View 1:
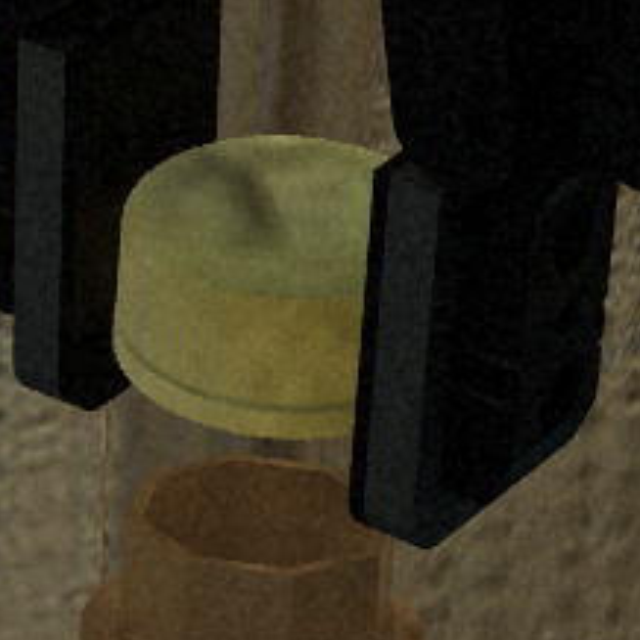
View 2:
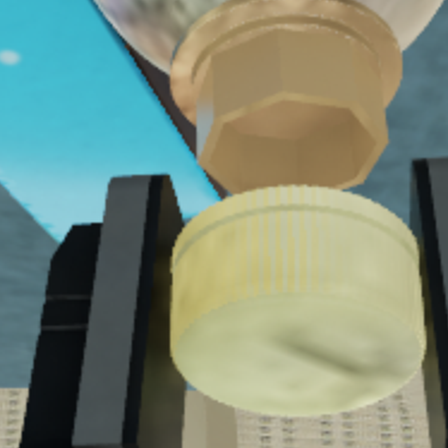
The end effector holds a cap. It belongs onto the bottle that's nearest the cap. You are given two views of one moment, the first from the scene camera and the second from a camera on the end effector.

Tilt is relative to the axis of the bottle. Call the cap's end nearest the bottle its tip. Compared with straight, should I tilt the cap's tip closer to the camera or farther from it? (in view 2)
Closer to the camera.
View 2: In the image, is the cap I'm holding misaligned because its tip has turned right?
Yes
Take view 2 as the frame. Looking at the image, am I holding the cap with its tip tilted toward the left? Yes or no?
No
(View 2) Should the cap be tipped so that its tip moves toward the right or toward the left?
Its tip should move toward the left.
